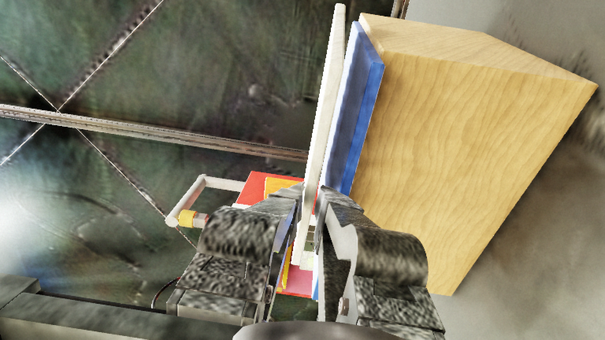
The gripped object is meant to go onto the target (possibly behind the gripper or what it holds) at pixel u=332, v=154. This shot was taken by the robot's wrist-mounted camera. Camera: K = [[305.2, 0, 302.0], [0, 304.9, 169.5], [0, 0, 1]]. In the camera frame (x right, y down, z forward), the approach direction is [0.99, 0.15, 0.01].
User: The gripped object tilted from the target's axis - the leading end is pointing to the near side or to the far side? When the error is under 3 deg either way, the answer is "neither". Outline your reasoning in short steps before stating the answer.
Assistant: If it were straight, the gripped object would be seen about 87° from end-on
It's seen about 88° from end-on
Its rear end leans 88 - 87 = 1° to the far side, so its leading end points to the near side
Final answer: neither

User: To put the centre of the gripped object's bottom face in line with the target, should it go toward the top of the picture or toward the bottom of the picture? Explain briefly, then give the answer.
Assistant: Leading end at x=322, y=139, target at x=332, y=154
Gap along the axis ≈ 11.5 mm
Pushed straight on, it lands at x=340, y=142
Its miss has a component of 13.3 px toward the top of the picture
Scale that way ≈ 1.48 px/mm
Offset = 13.3 / 1.48 = 9.0 mm
Final answer: down

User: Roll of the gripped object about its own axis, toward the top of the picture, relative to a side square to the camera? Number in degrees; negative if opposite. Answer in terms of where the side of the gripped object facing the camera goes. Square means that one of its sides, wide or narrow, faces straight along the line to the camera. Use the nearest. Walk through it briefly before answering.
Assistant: Across its leading end, its midline runs from x=307, y=210 to x=345, y=27
Square to the camera, that would run from x=304, y=241 to x=341, y=29
So it's rolled about 34° toward the bottom of the picture
Final answer: -34

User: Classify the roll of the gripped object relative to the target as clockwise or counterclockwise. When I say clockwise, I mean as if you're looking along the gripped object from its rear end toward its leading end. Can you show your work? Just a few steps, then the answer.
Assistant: Across its leading end, its midline runs from x=307, y=210 to x=345, y=27
Matched to the target, that would run from x=306, y=218 to x=345, y=23
So it's rolled about 7° clockwise
Final answer: clockwise

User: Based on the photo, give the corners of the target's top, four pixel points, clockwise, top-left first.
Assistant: x=352, y=19, x=372, y=61, x=311, y=300, x=317, y=190

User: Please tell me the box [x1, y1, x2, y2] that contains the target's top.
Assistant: [311, 19, 372, 300]

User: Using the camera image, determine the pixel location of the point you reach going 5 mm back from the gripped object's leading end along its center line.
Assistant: x=314, y=138

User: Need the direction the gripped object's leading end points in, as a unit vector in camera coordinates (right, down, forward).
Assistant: [0.99, 0.17, 0.00]

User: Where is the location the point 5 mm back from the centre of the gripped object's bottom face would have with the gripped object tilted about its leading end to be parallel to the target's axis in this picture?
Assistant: x=314, y=138

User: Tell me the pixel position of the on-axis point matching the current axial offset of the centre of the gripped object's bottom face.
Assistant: x=317, y=152
